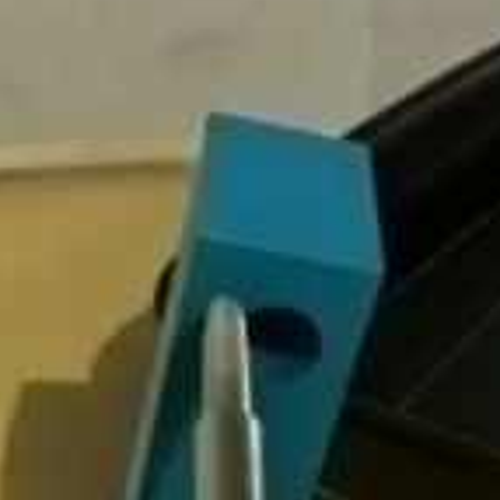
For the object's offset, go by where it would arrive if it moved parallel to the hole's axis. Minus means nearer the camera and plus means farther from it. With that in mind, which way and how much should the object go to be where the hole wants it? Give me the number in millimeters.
+9 mm
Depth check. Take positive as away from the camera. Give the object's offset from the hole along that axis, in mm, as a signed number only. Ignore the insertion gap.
-9
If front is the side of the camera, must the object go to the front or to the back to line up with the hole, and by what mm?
To the back, 9 mm.
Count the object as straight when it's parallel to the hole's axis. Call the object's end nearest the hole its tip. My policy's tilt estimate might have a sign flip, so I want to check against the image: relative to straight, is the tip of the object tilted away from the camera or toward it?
The tip is tilted toward the camera.
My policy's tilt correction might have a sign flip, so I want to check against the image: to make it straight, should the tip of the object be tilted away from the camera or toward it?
The tip should be tilted away from the camera.
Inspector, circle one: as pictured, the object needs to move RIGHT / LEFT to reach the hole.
Right
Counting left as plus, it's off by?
7 mm
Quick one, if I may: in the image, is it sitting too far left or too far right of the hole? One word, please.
left
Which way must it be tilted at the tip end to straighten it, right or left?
right
